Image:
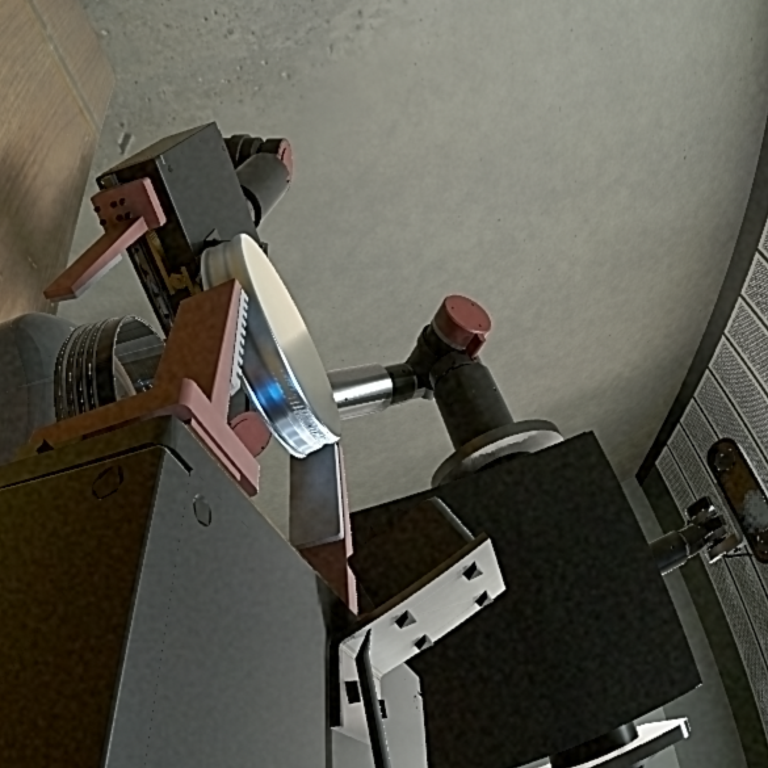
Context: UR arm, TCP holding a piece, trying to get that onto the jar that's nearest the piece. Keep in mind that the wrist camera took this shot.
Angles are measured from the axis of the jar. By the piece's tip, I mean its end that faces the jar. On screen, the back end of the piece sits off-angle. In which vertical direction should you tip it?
Down
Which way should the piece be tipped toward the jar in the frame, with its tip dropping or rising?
rising
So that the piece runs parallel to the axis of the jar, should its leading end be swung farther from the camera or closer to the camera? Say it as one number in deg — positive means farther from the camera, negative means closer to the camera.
-5
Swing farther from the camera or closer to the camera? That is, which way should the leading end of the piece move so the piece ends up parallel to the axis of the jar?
closer
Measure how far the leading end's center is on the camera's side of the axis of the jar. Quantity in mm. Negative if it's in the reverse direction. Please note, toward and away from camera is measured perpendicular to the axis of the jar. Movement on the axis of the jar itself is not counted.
-10
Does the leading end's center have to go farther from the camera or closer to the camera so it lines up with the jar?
closer
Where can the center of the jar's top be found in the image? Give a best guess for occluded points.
x=162, y=414
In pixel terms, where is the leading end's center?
x=257, y=353
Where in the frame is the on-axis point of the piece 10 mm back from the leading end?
x=281, y=342
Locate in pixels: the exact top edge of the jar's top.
x=134, y=313
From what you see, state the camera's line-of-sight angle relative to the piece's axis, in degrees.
78
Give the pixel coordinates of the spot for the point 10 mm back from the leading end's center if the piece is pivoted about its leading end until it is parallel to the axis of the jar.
x=283, y=345
